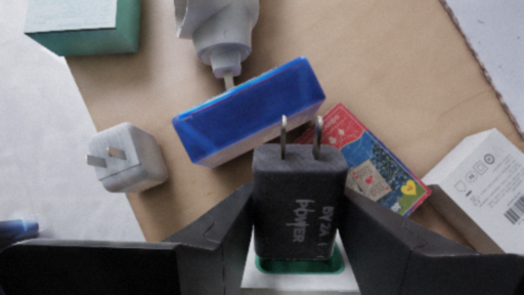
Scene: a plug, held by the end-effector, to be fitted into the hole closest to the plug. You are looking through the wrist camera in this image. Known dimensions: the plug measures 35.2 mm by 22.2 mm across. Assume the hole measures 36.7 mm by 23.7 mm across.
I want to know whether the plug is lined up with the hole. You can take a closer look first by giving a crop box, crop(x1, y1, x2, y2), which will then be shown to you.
crop(140, 45, 390, 295)
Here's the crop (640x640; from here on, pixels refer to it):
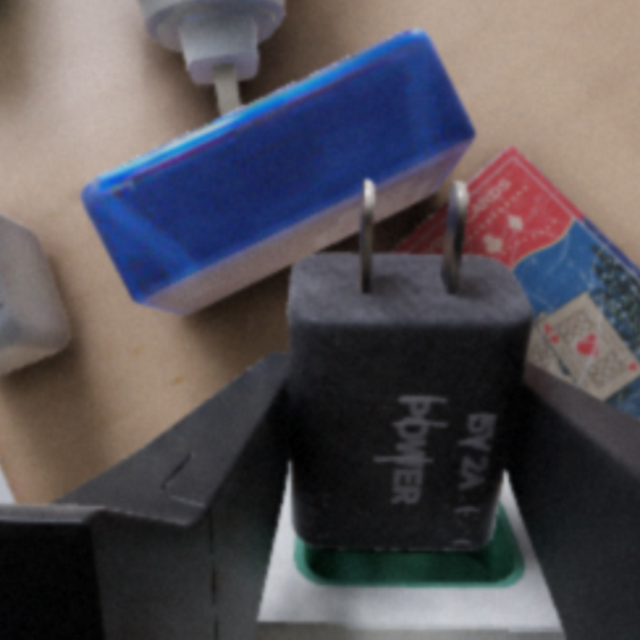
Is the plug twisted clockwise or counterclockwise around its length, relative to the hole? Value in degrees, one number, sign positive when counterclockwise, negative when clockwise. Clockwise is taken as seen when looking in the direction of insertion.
0.5
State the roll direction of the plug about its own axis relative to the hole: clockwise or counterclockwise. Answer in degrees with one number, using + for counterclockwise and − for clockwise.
0.5
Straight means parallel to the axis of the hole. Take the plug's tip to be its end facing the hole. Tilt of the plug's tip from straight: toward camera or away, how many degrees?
Away, 8.1°
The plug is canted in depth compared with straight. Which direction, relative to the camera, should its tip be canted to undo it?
Toward the camera
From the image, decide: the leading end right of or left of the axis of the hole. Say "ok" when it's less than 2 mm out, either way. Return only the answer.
left
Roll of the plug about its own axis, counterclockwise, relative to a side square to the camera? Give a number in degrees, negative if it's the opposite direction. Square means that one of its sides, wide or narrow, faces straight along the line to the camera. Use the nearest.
8.7
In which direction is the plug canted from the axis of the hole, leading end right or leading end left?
left
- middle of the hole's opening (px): x=404, y=530
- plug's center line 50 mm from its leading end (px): x=408, y=257
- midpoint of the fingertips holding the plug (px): x=384, y=383
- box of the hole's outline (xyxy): [303, 487, 514, 583]
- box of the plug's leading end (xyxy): [291, 457, 492, 555]
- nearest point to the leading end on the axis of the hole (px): x=405, y=507
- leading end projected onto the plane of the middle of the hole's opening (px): x=387, y=525
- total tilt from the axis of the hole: 8.4°
